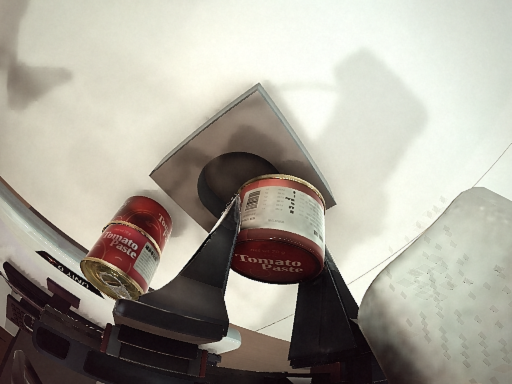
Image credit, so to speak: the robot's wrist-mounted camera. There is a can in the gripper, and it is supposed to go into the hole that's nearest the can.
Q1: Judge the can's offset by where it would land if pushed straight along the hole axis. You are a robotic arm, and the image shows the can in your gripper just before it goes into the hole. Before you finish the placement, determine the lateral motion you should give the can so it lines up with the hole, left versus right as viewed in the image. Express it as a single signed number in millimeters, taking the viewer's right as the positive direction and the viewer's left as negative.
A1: -25 mm
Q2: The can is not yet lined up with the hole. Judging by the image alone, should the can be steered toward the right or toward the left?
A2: Toward the left
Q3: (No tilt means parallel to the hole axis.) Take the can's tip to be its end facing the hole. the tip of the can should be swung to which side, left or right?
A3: left
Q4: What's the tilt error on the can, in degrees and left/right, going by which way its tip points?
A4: 8° right
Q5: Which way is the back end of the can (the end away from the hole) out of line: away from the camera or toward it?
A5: Away from the camera
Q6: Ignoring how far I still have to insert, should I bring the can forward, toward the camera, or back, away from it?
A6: I should bring it forward.
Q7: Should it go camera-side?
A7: Yes.
